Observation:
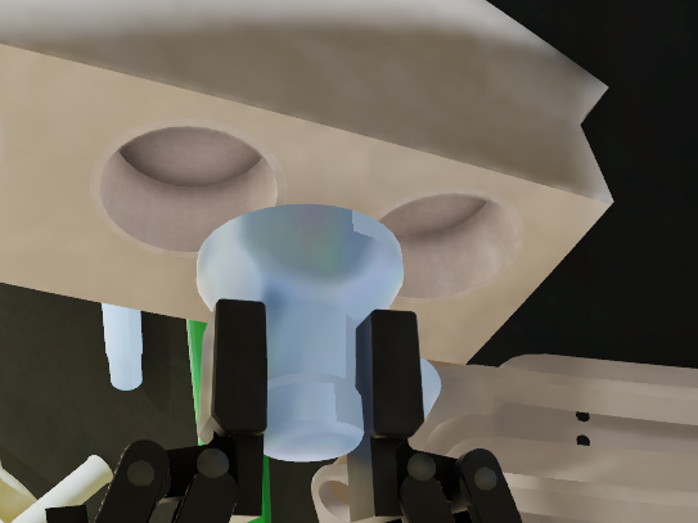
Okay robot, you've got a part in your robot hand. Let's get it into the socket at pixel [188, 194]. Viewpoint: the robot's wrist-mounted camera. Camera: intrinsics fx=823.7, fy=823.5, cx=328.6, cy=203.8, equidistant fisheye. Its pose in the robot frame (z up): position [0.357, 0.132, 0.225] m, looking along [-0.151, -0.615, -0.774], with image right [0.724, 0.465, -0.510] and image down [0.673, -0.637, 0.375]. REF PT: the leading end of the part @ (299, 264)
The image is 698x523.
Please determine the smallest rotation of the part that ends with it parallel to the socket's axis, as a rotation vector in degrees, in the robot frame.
[-6, -2, 5]
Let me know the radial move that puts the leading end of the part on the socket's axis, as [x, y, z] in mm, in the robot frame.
[-11.4, -16.3, 9.8]
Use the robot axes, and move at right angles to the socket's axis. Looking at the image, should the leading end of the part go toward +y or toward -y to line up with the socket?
-y
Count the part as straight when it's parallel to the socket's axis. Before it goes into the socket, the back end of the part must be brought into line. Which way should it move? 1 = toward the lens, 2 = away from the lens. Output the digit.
1
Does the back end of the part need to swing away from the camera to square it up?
No
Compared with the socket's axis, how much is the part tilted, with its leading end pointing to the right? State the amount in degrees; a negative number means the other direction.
+1.1
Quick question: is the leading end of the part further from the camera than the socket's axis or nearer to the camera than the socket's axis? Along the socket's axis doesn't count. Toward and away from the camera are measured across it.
Nearer
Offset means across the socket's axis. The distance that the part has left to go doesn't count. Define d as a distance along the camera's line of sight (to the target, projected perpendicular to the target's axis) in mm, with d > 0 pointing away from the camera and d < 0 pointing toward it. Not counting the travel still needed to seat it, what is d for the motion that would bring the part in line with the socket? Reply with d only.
8.8
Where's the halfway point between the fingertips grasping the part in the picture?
(307, 321)
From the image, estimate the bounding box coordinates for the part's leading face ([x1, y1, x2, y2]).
[197, 203, 400, 313]
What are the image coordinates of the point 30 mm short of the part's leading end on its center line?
(307, 428)
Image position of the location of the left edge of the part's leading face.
(197, 264)
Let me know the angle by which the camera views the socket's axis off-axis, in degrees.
45.7°
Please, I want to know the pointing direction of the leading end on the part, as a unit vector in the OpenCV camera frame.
[-0.06, -0.81, 0.59]
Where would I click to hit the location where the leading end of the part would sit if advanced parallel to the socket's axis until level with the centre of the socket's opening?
(291, 160)
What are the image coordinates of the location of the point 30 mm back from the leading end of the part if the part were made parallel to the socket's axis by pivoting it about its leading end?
(312, 417)
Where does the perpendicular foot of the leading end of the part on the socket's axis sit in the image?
(184, 297)
